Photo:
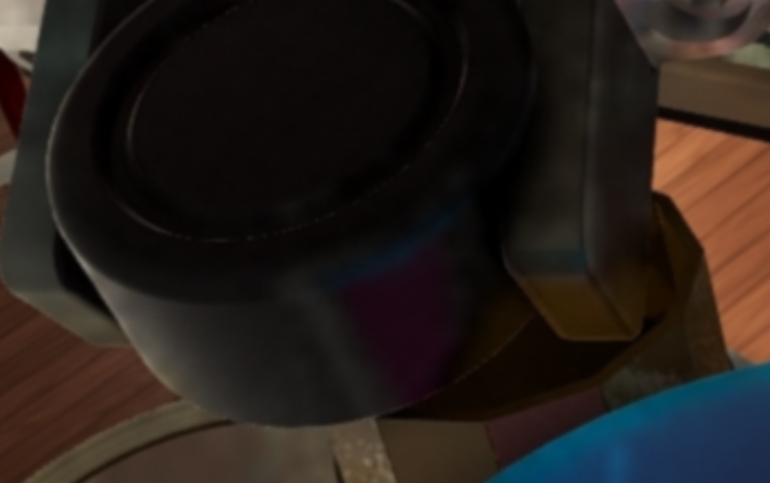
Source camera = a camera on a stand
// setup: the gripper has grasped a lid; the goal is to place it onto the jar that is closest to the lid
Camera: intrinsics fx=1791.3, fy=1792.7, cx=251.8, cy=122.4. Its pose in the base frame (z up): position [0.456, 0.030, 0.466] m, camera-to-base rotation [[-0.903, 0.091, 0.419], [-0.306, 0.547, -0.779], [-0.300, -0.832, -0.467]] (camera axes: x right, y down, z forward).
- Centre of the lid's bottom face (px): (344, 232)
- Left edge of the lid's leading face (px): (125, 312)
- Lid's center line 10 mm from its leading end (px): (310, 159)
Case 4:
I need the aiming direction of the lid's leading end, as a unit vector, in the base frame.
[0.04, -0.24, -0.97]
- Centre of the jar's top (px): (493, 283)
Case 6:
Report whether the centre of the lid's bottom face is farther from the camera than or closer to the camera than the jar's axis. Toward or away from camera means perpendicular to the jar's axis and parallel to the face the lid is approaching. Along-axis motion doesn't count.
Farther
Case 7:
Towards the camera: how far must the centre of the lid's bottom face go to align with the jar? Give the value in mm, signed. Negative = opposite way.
5.5
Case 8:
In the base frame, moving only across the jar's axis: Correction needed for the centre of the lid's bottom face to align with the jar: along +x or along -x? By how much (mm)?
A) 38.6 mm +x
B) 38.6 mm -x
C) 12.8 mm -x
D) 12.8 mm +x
C
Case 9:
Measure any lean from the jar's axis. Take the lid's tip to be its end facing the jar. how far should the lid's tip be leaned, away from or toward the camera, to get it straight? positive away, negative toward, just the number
-14°
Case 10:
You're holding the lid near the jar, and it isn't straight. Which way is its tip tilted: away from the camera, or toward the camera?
away
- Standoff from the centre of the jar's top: 6.6 mm
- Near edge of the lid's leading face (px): (399, 412)
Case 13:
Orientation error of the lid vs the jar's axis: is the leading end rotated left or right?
Right
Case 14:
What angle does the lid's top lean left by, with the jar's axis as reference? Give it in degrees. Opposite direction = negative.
4
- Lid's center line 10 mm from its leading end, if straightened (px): (313, 142)
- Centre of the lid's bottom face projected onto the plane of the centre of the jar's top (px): (363, 288)
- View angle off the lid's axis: 45°
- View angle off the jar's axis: 55°
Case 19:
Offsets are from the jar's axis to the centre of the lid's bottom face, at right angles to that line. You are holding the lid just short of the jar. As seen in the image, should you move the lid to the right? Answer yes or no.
Yes
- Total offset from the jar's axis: 12.8 mm
